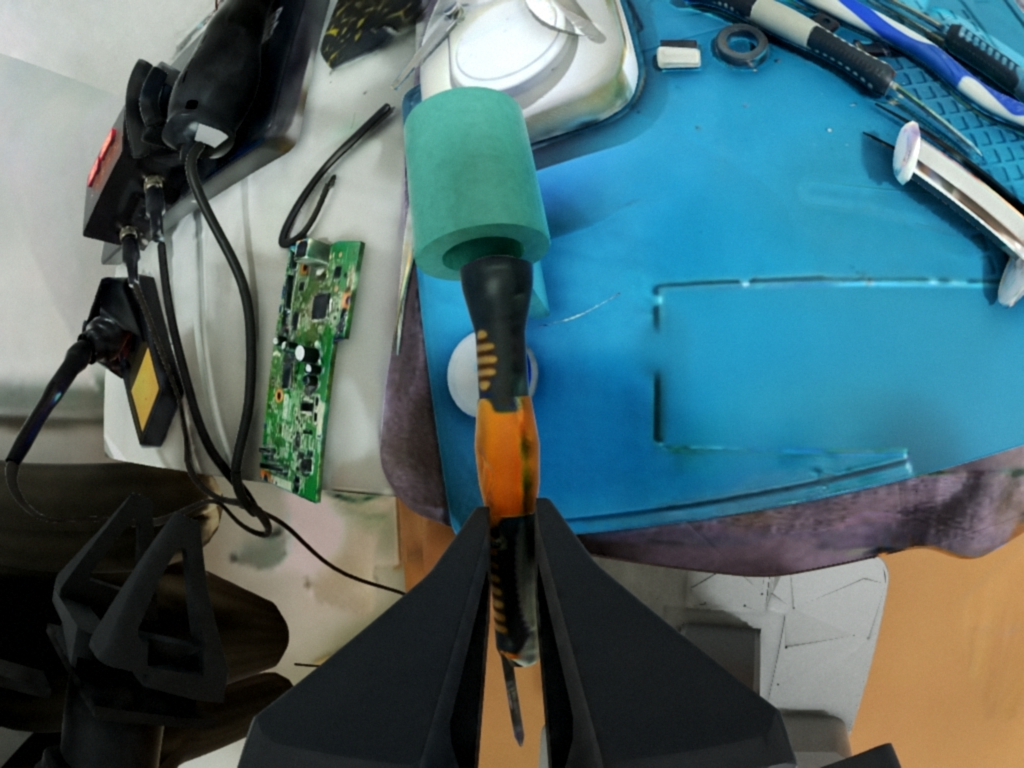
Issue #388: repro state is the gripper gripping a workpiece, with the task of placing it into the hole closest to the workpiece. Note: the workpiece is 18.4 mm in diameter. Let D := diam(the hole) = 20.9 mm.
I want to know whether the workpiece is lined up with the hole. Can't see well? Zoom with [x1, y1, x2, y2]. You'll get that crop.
[330, 160, 760, 590]
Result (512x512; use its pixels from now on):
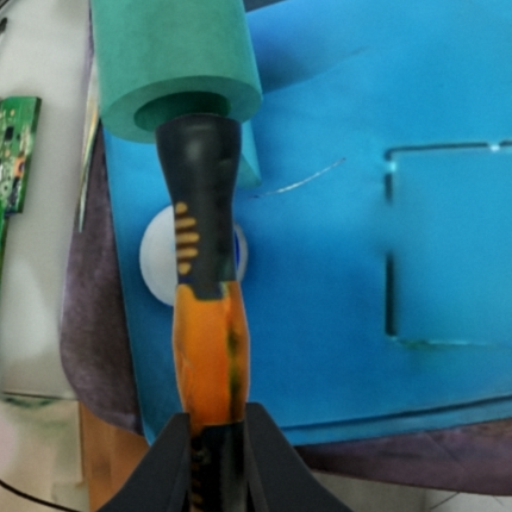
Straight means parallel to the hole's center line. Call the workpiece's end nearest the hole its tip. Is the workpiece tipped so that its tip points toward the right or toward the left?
Its tip points toward the right.
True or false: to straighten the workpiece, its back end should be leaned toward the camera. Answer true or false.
true
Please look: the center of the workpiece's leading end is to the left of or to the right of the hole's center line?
right
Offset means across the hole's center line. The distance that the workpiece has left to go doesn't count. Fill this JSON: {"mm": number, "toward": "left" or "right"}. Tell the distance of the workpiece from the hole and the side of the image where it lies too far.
{"mm": 2.9, "toward": "right"}
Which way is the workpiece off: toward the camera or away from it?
Toward the camera, 1.5 mm.
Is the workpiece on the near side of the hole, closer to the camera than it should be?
Yes
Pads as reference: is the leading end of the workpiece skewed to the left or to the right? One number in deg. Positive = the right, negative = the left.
-3.2
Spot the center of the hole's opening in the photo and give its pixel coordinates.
[182, 113]
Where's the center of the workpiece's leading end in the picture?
[197, 120]
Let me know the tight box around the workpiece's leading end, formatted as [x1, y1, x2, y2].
[158, 108, 237, 131]
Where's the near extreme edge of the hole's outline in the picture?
[178, 92]
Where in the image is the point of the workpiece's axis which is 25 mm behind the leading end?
[204, 240]
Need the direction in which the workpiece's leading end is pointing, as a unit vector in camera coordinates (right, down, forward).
[-0.06, -1.00, 0.04]
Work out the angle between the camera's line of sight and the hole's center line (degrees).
66.0
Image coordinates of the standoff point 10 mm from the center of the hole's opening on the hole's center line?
[189, 157]
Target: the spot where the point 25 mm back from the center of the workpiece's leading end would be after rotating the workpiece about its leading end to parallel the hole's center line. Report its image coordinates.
[216, 237]
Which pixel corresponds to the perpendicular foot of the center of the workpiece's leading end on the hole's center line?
[184, 125]
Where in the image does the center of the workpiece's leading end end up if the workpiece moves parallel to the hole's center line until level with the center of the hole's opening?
[195, 108]
